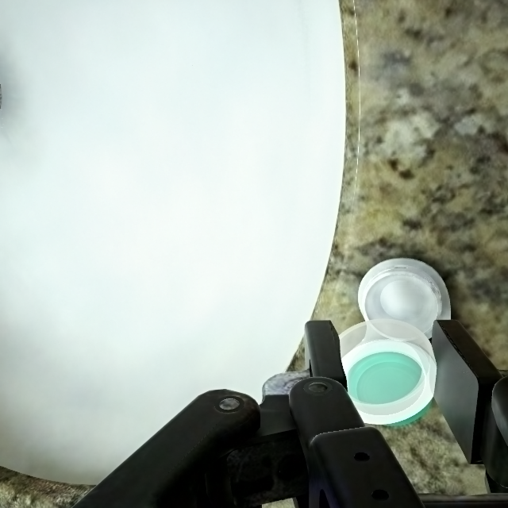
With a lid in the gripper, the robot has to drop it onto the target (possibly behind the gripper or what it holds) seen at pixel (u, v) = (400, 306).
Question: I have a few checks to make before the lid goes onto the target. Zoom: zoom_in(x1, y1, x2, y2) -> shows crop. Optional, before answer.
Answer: zoom_in(270, 250, 490, 470)
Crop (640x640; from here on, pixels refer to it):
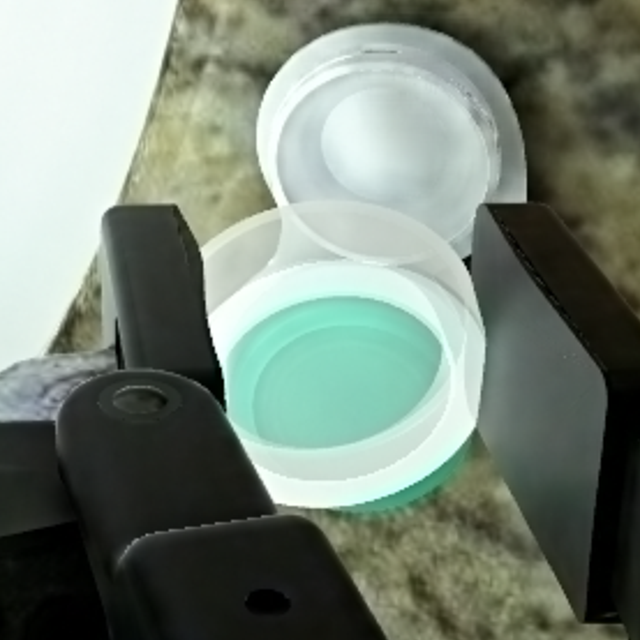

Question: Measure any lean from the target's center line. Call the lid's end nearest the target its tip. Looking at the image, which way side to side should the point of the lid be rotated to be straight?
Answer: Right

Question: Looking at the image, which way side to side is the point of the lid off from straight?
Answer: Left

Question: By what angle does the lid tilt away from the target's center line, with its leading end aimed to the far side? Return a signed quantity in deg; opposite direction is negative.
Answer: -5

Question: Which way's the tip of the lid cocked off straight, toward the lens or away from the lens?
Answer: Toward

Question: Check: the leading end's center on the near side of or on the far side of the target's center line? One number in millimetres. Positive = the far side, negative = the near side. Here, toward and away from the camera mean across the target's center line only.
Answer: -0.7

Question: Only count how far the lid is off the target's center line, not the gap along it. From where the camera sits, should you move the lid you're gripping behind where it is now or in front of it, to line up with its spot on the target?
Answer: Behind
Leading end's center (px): (316, 333)
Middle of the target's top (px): (380, 165)
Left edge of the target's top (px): (267, 142)
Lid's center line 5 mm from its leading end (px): (325, 365)
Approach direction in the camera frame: [0.29, -0.34, 0.89]
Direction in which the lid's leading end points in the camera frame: [0.01, -0.46, 0.89]
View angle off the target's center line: 25 degrees
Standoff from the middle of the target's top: 42.3 mm
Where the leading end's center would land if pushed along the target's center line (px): (354, 155)
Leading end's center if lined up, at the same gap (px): (347, 346)
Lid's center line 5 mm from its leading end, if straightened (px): (310, 359)
